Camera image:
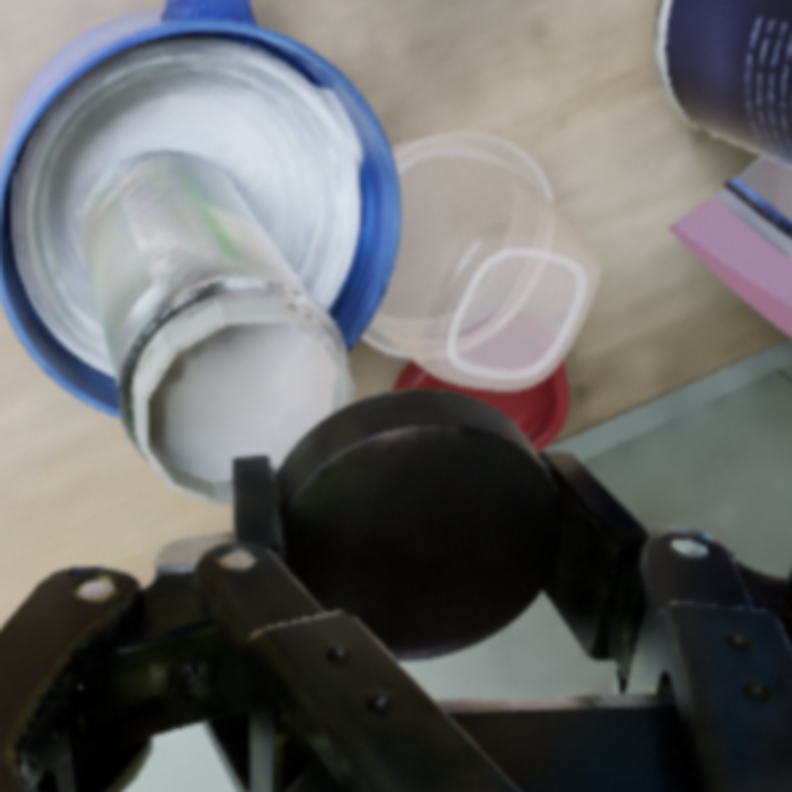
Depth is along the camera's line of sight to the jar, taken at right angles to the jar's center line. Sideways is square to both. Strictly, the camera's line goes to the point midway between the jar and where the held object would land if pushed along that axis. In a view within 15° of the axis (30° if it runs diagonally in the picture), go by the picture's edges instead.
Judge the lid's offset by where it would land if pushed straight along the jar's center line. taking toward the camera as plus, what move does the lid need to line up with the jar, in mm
+13.8 mm

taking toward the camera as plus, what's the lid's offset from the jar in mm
-13.8 mm

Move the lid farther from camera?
No

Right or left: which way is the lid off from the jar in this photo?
It's off to the right.

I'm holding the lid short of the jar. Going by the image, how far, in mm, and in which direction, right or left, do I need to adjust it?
16.6 mm, left

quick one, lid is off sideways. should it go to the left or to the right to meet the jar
to the left

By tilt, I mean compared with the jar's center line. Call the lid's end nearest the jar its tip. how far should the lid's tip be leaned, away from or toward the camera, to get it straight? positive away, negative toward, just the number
-8.4°

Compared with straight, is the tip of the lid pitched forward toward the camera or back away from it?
The tip is pitched back away from the camera.

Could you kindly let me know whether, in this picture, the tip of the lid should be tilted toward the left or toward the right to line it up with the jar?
The tip should be tilted toward the left.

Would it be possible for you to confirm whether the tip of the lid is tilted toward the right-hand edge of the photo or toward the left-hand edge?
It is tilted toward the right-hand edge.
